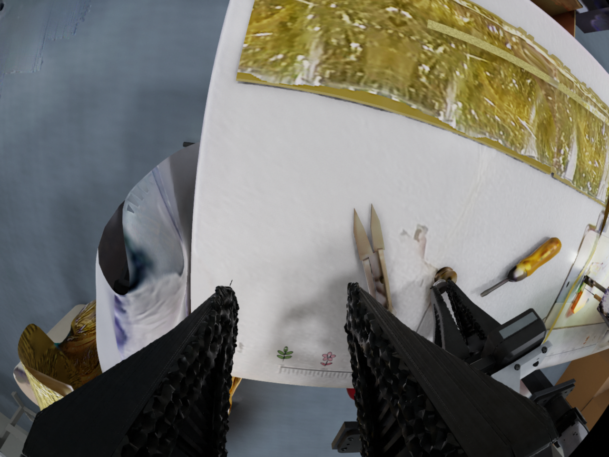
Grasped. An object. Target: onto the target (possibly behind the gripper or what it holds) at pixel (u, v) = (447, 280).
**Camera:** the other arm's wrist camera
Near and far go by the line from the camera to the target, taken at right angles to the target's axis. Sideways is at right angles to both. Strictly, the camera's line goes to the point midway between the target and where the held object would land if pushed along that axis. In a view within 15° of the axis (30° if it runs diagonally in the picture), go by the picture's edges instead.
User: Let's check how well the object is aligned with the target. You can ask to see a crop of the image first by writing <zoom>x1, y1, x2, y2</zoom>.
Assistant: <zoom>370, 240, 470, 340</zoom>
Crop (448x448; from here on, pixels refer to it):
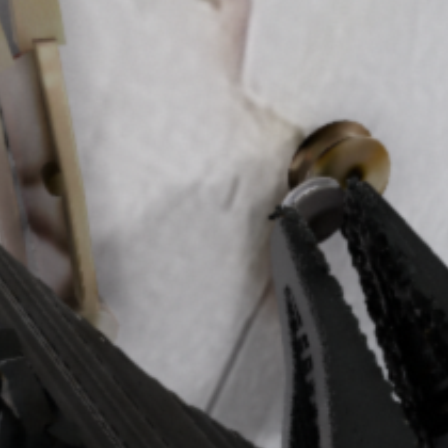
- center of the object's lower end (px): (309, 207)
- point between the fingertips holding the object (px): (314, 202)
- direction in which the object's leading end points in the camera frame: [-0.08, -0.44, 0.89]
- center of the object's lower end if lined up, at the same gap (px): (353, 189)
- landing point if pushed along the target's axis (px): (303, 200)

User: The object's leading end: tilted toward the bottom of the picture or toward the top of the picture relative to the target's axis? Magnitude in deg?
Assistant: up, 3.1 degrees

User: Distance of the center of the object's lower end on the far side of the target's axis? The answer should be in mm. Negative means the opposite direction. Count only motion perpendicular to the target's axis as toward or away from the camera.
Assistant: -5.7

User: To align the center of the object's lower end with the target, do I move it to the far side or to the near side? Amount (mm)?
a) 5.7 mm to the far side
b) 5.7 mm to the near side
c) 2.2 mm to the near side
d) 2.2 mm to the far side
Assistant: a

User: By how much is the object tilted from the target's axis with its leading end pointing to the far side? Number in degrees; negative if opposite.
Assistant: -6.3

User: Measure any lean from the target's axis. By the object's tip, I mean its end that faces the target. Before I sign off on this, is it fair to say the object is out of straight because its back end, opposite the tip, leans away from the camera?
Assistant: Yes
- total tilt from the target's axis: 7.0 degrees
